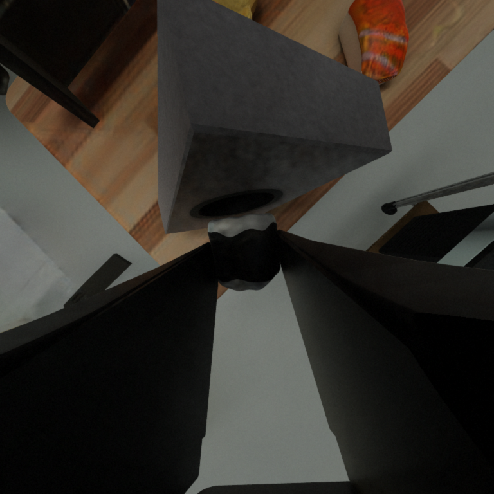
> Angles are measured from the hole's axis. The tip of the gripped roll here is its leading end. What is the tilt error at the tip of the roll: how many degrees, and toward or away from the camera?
5° toward the camera

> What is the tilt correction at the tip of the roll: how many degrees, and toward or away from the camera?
5° away from the camera

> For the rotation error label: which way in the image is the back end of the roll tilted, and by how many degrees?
Left, 4°

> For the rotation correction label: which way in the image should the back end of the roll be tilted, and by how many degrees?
Right, 4°

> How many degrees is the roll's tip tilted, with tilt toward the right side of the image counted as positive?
4°
